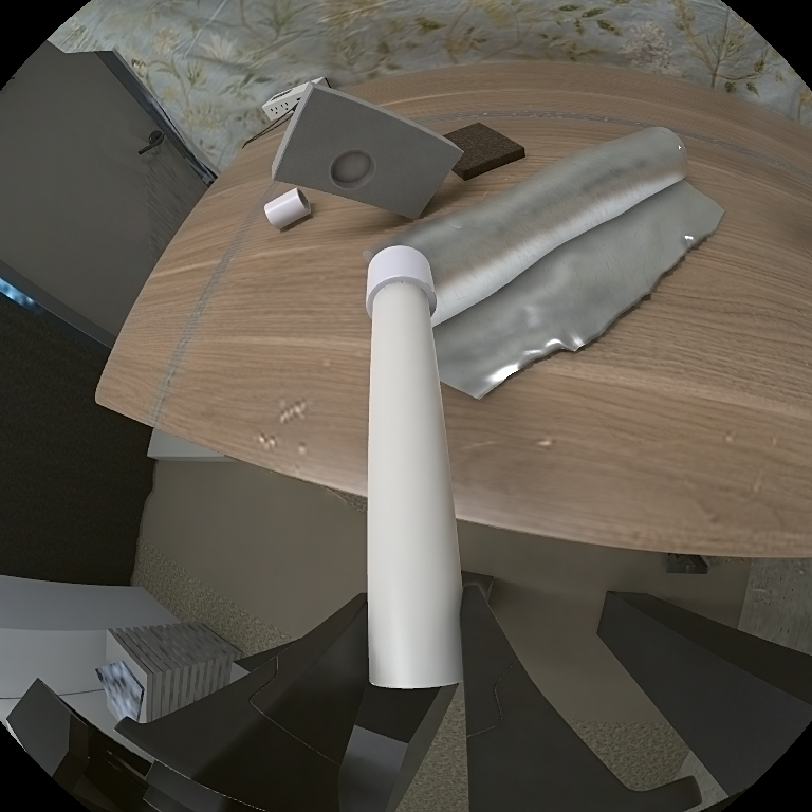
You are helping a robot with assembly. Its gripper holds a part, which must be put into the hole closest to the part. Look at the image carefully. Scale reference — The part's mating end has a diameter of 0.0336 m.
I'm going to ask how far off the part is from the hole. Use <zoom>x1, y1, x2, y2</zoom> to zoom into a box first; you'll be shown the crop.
<zoom>160, 70, 610, 520</zoom>
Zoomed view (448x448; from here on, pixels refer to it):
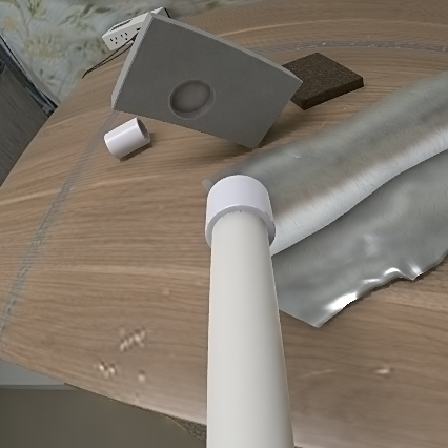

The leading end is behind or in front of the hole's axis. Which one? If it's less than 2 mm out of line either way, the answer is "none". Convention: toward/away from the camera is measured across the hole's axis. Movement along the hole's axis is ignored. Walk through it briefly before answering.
Leading end at [238, 201], hole at [192, 99]
Gap along the axis ≈ 120.0 mm
Pushed straight in, it lands at [193, 108]
Its miss has a component of 9.1 px away from the viewer
Scale that way ≈ 1.08 px/mm
Offset = 9.1 / 1.08 = 8.4 mm
Answer: Behind

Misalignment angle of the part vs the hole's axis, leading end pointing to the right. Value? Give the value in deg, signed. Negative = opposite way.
+11

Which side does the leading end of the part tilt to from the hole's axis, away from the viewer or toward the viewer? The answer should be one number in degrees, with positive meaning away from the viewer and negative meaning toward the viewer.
+15
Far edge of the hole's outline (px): [200, 115]
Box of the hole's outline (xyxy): [169, 79, 213, 118]
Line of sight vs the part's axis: 32 degrees
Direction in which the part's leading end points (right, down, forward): [-0.04, -0.80, 0.60]
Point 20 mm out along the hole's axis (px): [197, 109]
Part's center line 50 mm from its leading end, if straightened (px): [269, 271]
